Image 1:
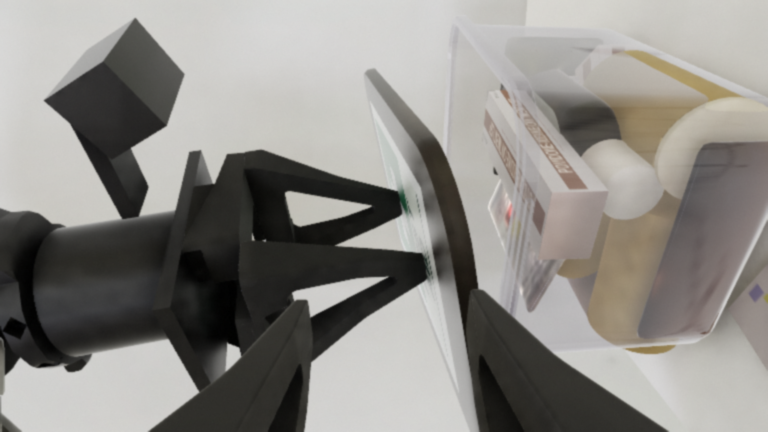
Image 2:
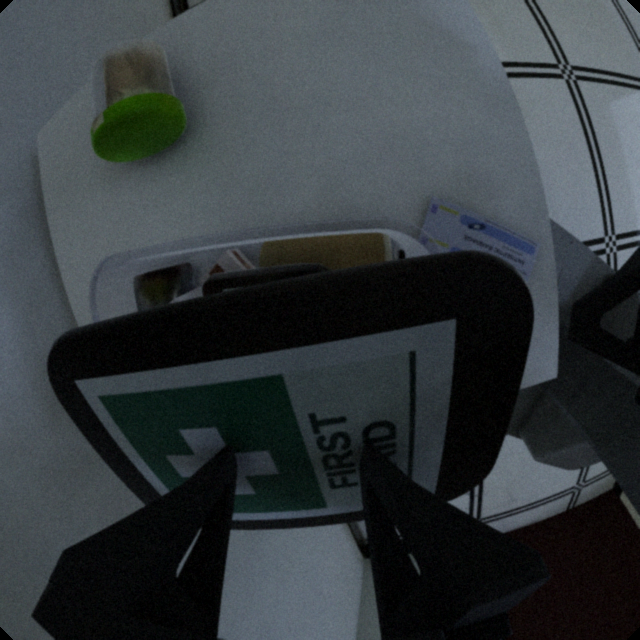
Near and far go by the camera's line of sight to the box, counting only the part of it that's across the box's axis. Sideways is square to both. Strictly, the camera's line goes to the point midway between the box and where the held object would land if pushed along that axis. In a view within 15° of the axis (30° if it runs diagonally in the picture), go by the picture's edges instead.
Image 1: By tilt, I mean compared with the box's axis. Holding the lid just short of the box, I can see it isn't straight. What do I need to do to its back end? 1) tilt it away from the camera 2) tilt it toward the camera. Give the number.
1
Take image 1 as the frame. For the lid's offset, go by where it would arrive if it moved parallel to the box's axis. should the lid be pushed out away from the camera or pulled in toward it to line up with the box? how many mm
pushed out away from the camera, 13 mm
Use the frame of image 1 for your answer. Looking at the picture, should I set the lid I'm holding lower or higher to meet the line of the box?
higher
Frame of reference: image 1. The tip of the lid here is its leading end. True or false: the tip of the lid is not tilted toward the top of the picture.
False
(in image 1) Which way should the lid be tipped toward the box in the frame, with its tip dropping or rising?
dropping
